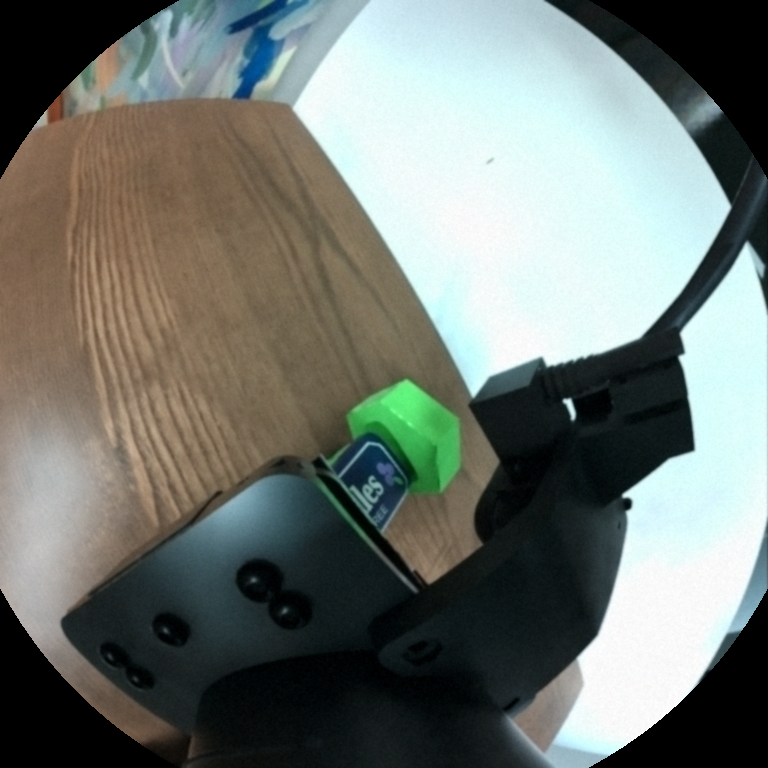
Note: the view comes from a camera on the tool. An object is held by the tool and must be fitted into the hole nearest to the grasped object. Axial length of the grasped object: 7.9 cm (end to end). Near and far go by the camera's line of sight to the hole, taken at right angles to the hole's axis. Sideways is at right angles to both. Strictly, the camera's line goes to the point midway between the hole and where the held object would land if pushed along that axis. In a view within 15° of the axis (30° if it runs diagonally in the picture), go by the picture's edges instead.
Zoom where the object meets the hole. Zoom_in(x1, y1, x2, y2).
zoom_in(320, 370, 450, 500)
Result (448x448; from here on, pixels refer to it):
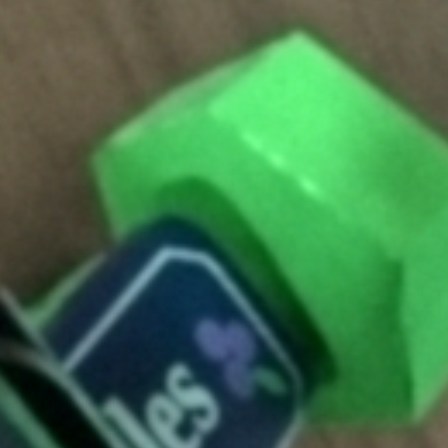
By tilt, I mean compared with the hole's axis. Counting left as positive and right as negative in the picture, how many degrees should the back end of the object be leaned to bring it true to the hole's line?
7°
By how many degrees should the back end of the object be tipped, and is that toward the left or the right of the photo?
7°, toward the left.
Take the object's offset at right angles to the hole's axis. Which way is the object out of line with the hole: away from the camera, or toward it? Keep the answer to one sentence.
It is out of line away from the camera.
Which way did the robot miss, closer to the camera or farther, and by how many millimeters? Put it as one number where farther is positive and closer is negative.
+5 mm
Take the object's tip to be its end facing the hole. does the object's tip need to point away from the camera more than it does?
no
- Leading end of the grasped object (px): (223, 315)
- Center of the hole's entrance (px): (245, 288)
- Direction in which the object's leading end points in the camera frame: [0.47, -0.46, 0.75]
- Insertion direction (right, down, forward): [0.62, -0.46, 0.64]
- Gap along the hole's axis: 3 mm
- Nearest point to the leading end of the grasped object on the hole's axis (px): (232, 301)
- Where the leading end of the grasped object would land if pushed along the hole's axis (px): (236, 302)
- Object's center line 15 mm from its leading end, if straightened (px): (163, 373)
